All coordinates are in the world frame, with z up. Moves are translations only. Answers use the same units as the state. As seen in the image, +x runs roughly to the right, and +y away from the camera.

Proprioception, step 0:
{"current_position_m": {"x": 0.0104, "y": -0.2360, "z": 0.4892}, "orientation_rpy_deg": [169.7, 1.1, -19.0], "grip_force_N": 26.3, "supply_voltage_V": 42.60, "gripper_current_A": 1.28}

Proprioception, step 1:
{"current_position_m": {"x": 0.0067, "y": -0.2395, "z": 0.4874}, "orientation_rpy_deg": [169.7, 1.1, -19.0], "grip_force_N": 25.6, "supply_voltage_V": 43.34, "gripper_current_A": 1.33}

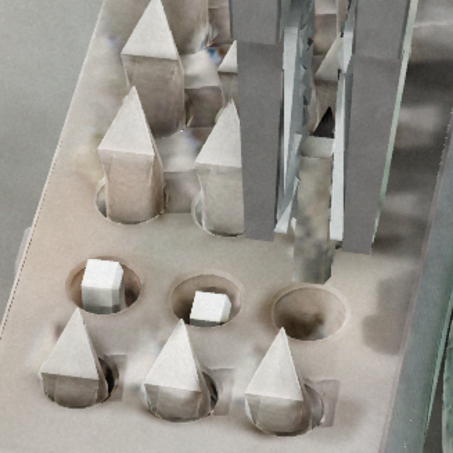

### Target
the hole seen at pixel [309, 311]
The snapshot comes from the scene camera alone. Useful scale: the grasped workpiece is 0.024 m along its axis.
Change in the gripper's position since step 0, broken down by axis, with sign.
{"x": -0.0037, "y": -0.0035, "z": -0.0018}
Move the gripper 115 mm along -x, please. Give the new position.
{"x": -0.1083, "y": -0.2395, "z": 0.4874}
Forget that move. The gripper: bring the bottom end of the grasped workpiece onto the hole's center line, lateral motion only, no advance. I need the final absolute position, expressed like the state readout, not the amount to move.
{"x": 0.0070, "y": -0.2335, "z": 0.4874}
